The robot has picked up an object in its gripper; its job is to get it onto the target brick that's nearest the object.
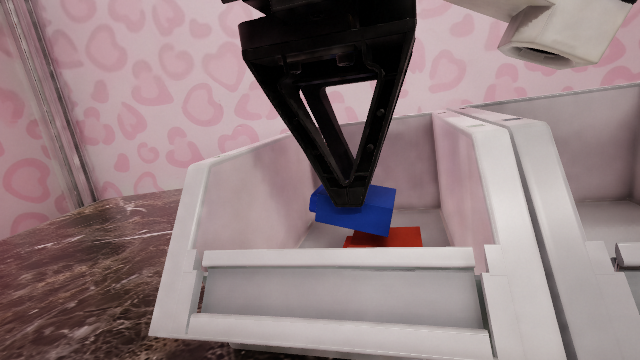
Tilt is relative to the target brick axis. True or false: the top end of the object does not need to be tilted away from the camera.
False
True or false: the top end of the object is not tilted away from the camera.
True
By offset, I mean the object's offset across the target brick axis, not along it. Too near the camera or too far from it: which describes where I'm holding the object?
Too far from it.
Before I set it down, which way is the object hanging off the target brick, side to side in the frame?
Left
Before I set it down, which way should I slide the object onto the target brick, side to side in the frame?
Right
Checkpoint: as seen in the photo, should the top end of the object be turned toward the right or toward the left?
left
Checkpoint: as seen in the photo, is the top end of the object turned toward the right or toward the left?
right
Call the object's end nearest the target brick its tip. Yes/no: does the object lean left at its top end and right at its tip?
no
